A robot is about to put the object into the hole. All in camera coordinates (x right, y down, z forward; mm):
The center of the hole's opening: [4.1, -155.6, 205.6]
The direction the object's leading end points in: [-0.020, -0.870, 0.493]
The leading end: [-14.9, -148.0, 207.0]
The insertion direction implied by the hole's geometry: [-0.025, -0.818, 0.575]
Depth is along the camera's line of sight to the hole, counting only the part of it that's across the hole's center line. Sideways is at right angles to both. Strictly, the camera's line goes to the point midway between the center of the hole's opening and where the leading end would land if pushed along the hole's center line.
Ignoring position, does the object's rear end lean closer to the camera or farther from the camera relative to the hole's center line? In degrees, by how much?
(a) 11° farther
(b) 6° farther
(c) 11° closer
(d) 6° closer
b

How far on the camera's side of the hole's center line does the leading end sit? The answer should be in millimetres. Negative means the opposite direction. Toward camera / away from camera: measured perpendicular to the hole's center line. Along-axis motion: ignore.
-5

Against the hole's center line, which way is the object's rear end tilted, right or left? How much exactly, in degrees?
0°

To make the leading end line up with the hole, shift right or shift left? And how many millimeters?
19 mm right
